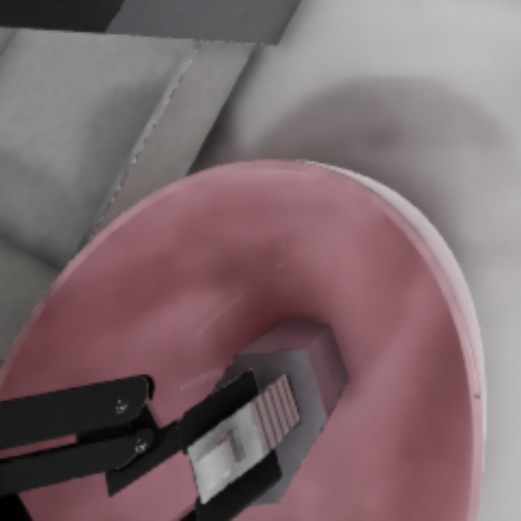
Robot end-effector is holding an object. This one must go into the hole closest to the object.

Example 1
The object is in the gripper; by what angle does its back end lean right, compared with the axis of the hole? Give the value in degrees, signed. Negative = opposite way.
-4

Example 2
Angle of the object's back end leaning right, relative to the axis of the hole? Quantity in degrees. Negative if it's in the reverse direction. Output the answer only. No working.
-4

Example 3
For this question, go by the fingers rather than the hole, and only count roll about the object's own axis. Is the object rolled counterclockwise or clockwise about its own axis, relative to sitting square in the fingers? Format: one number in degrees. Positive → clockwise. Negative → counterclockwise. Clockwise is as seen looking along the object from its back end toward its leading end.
-1

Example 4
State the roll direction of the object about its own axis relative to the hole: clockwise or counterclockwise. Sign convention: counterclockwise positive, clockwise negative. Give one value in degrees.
+1

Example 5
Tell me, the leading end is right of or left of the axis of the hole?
Right

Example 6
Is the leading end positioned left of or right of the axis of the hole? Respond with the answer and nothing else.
Right

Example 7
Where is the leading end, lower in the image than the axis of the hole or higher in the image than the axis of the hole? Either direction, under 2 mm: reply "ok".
Higher

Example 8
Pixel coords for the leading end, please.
(256, 422)

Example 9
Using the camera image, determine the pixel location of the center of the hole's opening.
(257, 425)

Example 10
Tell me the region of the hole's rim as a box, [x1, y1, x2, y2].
[210, 373, 302, 481]

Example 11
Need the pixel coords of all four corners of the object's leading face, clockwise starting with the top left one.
(211, 426), (285, 373), (300, 418), (224, 475)

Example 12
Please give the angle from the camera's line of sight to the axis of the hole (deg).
11

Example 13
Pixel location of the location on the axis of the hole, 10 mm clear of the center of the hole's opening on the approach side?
(250, 433)

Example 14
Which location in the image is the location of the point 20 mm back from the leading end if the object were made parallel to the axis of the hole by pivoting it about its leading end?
(241, 440)

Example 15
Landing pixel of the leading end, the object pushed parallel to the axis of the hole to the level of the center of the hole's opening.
(263, 413)
